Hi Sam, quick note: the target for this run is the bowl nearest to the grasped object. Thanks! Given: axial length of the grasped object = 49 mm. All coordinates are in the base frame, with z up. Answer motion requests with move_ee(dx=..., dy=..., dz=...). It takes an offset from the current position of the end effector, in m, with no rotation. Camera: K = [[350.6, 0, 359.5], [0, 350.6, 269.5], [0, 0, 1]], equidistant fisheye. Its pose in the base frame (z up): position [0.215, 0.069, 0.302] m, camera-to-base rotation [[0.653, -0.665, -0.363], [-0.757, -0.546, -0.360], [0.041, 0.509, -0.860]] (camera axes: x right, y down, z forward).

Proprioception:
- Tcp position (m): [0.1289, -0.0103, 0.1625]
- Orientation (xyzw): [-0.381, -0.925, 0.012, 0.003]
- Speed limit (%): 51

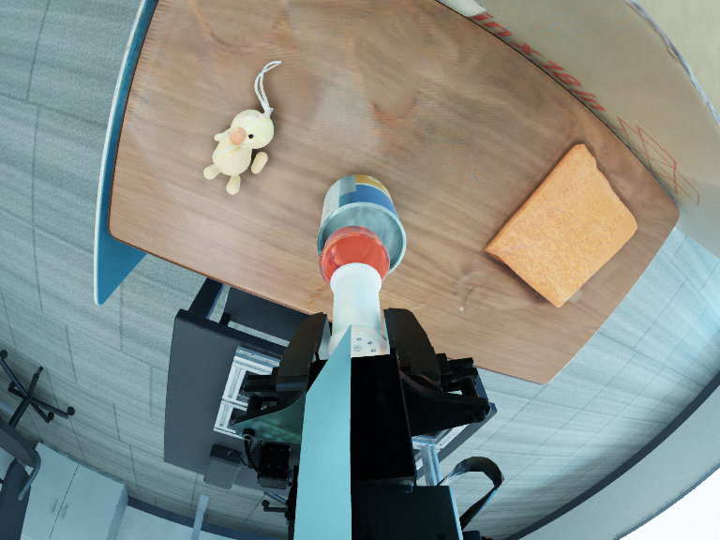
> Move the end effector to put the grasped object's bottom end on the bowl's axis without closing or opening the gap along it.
move_ee(dx=-0.0043, dy=-0.0038, dz=0.0000)

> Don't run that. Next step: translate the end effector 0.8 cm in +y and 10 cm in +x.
move_ee(dx=0.1000, dy=0.0080, dz=0.0000)
